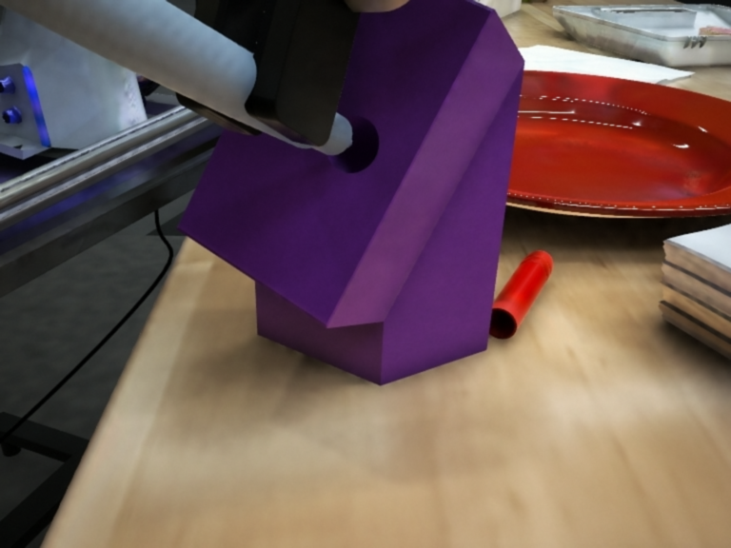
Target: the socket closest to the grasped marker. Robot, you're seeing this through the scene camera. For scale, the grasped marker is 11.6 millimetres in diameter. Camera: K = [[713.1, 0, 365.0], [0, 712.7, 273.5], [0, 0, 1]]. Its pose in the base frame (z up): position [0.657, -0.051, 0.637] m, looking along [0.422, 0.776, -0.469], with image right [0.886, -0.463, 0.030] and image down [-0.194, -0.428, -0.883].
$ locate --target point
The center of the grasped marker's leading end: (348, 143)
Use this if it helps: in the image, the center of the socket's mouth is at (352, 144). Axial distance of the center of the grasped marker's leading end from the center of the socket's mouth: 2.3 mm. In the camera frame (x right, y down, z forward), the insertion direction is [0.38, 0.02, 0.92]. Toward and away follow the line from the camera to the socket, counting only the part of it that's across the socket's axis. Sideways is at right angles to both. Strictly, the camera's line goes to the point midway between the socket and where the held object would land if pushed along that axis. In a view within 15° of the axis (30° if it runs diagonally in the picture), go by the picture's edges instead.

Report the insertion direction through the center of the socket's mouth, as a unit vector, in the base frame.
[0.72, 0.53, -0.44]
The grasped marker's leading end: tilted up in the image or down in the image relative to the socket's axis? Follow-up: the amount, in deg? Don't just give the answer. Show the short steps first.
Leading end at (348, 143)
50 mm back along its center line: (237, 83)
If it were straight, that would be at (233, 88)
The difference has a component of 6.2 px up in the image
At about 5.85 px/mm, that's 6.2 / 5.85 = 1.1 mm
Its tail end leans asin(1.1 / 50) = 1° that way, so its leading end points down in the image
So: 1° down
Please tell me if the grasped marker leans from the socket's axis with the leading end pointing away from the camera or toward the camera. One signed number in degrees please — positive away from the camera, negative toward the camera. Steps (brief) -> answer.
If it were straight, the grasped marker would be seen about 26° from end-on
It's seen about 26° from end-on
Its tail end leans 26 - 26 = 0°
So: 0
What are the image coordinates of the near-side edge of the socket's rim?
(376, 155)
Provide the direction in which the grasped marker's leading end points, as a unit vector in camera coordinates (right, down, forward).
[0.36, 0.03, 0.93]
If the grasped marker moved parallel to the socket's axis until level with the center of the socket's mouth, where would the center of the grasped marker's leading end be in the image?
(352, 144)
